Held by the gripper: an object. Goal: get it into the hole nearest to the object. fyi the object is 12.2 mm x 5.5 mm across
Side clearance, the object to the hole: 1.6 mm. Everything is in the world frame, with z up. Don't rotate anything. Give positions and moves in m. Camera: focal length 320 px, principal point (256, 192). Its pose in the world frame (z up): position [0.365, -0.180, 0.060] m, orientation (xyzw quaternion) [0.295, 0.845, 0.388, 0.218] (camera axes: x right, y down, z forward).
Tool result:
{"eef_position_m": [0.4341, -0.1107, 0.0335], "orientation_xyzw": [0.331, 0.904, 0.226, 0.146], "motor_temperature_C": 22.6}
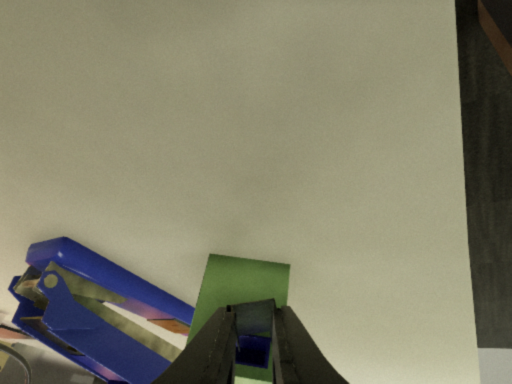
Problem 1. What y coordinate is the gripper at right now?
-0.1107
